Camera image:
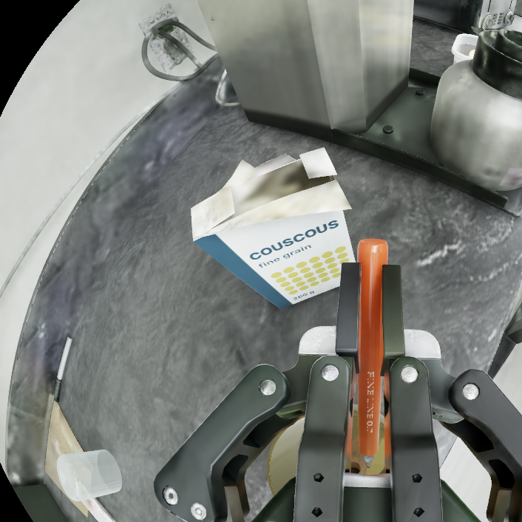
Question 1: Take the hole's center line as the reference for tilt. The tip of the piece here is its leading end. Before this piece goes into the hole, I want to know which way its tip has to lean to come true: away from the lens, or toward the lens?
Away from the lens
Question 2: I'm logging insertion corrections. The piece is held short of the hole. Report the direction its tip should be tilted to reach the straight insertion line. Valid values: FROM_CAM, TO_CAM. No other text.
FROM_CAM
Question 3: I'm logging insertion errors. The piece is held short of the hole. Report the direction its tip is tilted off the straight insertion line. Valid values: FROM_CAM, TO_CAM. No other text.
TO_CAM
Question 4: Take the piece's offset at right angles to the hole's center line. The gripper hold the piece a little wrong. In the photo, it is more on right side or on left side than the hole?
Right side
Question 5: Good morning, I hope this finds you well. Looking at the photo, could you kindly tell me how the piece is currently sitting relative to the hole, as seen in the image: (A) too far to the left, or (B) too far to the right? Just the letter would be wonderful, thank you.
B
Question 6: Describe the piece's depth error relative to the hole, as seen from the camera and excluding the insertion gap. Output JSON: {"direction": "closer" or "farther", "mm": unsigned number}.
{"direction": "closer", "mm": 9.6}
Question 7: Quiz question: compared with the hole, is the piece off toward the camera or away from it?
Toward it
